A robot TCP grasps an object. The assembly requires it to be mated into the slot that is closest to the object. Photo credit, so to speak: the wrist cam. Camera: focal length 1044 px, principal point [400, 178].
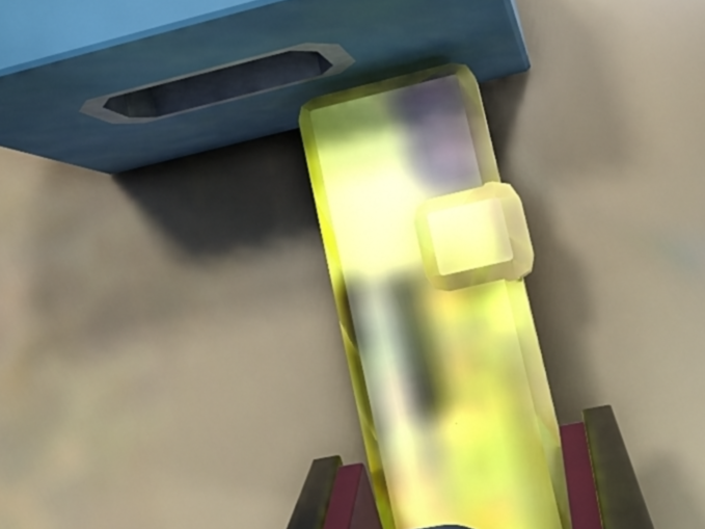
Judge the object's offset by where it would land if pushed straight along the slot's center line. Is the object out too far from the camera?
Yes
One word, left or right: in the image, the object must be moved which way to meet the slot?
left
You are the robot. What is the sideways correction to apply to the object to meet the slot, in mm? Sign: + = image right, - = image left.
-21.5 mm
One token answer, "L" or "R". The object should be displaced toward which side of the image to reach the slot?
L
